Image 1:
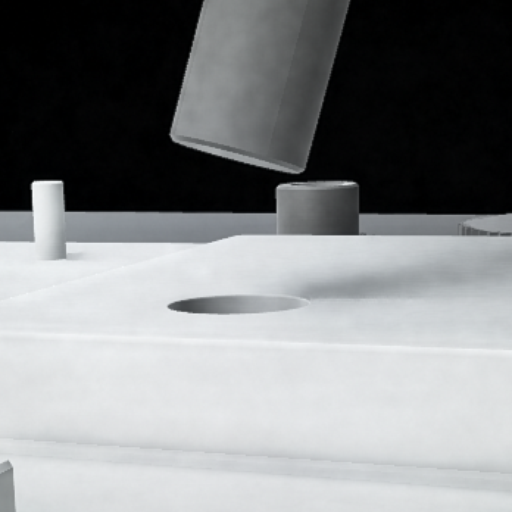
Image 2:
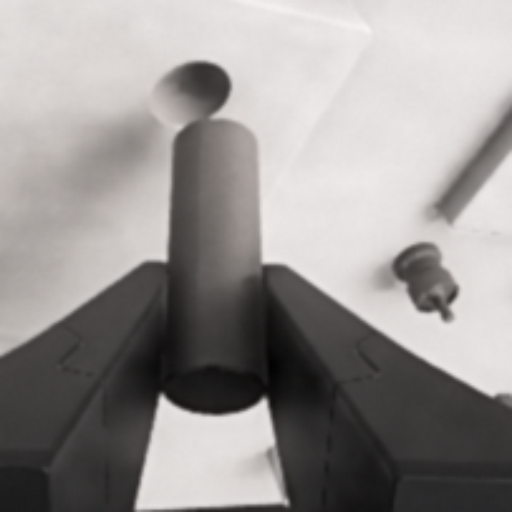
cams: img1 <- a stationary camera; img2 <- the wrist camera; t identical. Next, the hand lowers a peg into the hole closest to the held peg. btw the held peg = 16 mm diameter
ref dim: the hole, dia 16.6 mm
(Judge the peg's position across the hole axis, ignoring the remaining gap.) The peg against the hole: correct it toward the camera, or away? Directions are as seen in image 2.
away

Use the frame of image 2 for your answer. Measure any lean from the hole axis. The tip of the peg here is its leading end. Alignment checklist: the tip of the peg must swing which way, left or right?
left

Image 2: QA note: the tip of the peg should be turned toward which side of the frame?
Left

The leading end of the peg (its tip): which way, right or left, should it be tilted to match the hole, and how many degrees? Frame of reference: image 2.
Left, 17°

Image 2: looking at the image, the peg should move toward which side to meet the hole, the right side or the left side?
the left side

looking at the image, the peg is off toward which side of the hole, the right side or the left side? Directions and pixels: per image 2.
the right side
